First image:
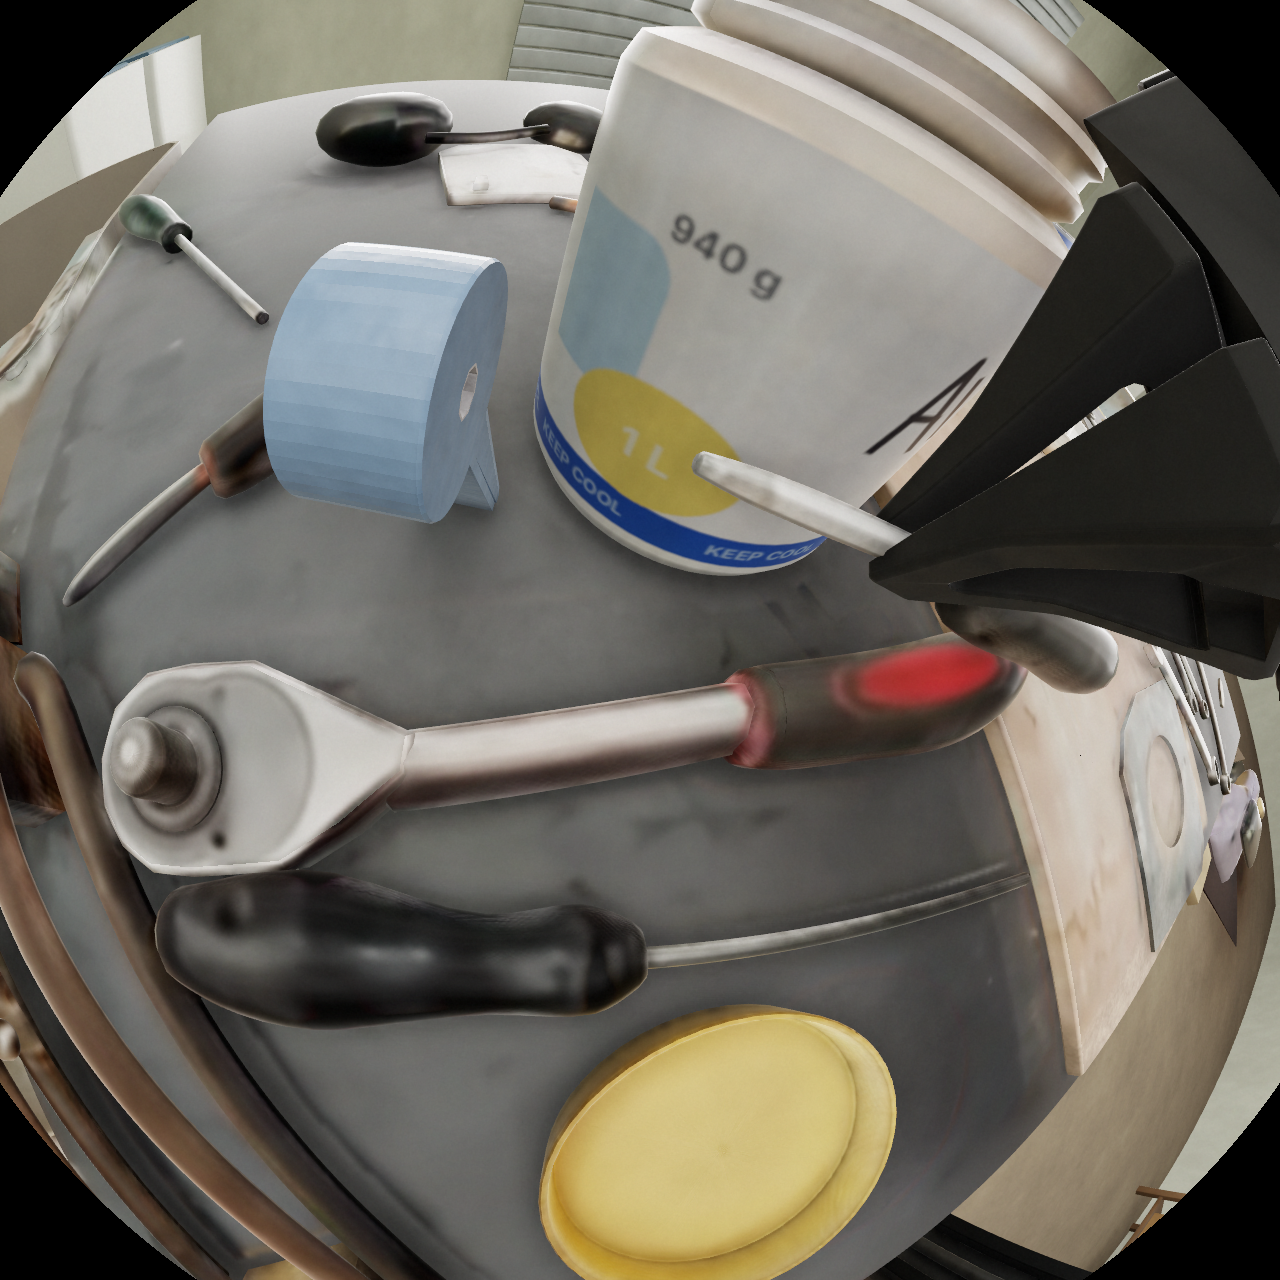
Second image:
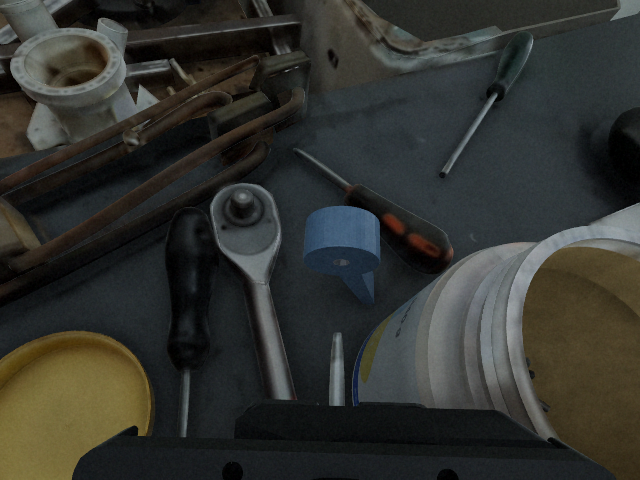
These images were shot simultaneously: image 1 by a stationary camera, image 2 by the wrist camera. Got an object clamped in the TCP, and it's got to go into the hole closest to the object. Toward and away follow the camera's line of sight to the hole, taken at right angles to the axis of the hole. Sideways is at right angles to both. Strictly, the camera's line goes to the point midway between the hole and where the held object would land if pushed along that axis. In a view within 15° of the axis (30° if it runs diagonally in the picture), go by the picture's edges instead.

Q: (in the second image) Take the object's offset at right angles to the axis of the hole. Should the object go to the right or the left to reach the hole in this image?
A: The right

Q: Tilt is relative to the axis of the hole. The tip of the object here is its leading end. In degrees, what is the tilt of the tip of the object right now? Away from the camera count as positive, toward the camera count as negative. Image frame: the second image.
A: -9°

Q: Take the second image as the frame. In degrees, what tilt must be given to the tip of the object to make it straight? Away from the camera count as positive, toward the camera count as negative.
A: +9°

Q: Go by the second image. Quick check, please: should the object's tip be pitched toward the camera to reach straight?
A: No

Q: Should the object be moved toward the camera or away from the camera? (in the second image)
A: toward the camera

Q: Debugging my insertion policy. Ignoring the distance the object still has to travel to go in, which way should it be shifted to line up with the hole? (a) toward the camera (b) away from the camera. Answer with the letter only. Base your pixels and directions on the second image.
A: a
